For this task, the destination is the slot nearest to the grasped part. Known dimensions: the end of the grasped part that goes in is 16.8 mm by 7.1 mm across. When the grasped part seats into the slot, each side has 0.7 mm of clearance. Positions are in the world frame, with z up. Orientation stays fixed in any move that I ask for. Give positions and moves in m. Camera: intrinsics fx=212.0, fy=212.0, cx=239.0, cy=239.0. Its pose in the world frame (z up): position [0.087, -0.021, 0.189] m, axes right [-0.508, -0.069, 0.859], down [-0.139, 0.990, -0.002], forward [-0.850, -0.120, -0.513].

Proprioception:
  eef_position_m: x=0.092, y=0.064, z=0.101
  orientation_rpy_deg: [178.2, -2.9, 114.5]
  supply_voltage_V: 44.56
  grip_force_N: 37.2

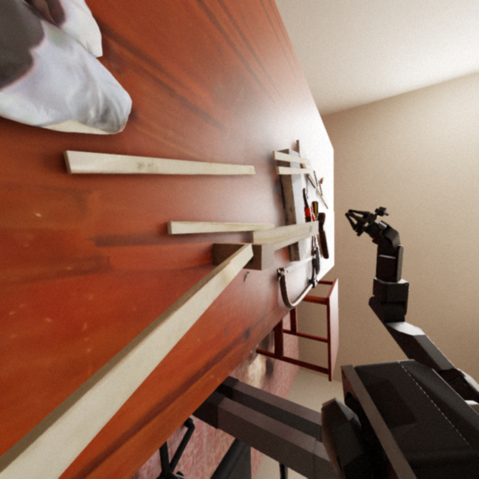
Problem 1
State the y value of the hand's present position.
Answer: 0.064
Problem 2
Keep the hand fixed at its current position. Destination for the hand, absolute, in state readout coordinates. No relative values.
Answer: x=0.092, y=0.064, z=0.101
